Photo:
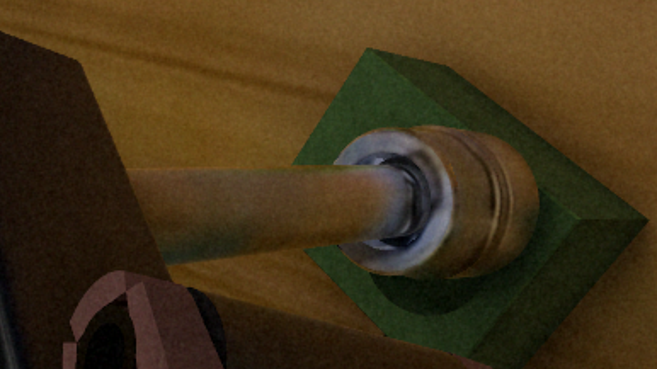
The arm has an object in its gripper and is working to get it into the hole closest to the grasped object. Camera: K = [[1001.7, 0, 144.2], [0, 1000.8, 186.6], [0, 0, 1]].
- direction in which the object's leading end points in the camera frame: [0.67, 0.03, 0.75]
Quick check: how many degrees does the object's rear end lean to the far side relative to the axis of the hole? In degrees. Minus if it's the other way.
-3
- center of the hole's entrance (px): (424, 243)
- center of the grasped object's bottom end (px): (468, 203)
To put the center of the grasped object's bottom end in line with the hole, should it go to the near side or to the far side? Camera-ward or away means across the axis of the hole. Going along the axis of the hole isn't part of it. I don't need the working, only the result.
far side
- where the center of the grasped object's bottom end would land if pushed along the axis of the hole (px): (476, 204)
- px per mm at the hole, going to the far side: 4.1
